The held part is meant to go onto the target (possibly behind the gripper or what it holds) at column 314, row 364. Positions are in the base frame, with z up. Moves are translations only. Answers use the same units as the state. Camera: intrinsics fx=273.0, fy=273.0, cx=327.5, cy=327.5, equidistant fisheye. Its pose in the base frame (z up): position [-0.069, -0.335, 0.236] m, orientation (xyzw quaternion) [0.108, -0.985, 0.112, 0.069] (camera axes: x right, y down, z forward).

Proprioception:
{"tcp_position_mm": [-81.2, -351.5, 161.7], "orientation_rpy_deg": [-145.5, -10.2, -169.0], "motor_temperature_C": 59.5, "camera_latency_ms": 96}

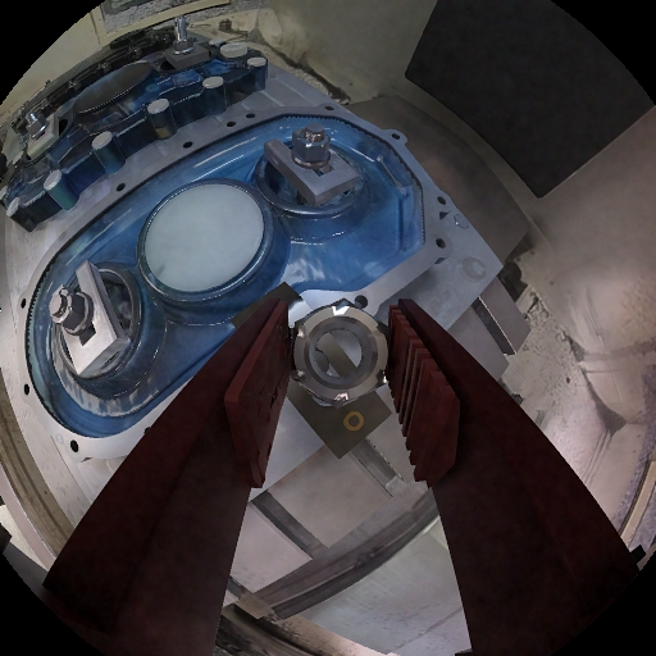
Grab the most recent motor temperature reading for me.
59.5 C

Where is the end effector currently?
[-81.2, -351.5, 161.7]
